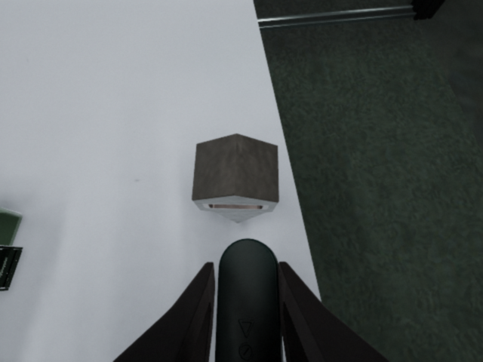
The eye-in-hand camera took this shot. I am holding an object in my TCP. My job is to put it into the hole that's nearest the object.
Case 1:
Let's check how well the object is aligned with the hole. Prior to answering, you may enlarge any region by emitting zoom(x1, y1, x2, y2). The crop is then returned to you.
zoom(160, 102, 420, 362)
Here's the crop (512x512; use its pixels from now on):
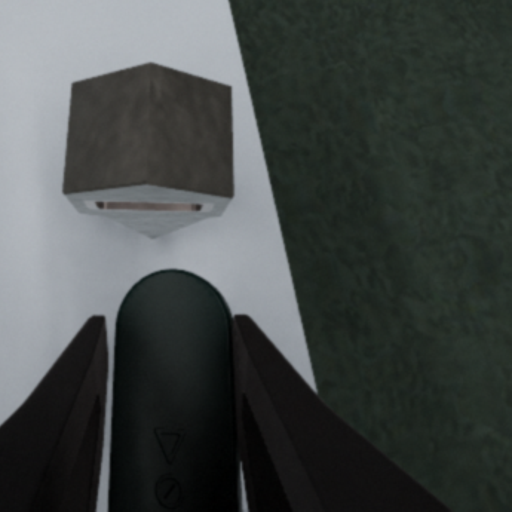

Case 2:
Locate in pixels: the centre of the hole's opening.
(149, 206)

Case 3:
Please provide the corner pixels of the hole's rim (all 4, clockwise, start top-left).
(94, 201), (203, 203), (200, 211), (98, 209)

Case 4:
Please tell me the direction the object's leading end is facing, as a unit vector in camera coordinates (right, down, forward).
[0.01, -0.94, 0.33]

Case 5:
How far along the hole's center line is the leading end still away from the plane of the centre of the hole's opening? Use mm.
16.1 mm

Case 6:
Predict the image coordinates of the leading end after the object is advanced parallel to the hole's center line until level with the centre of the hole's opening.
(176, 202)

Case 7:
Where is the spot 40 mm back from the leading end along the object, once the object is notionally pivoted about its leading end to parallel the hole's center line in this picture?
(172, 468)

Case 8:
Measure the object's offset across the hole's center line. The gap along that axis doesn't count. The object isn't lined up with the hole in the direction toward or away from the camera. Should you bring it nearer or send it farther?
Farther

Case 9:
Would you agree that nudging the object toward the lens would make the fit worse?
Yes

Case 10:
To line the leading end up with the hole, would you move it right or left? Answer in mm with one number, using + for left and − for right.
6.6

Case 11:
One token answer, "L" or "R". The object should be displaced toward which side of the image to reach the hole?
L

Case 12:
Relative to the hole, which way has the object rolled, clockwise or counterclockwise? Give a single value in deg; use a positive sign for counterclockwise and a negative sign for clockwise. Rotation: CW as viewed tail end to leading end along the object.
15

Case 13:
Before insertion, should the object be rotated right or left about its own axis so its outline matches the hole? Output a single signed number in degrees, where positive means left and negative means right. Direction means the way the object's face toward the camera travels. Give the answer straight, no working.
-15

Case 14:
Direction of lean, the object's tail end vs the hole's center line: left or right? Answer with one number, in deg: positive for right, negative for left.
1

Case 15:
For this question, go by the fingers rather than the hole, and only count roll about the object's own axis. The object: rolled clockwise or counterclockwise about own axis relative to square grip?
Counterclockwise

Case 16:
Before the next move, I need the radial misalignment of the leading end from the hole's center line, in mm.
8.5 mm
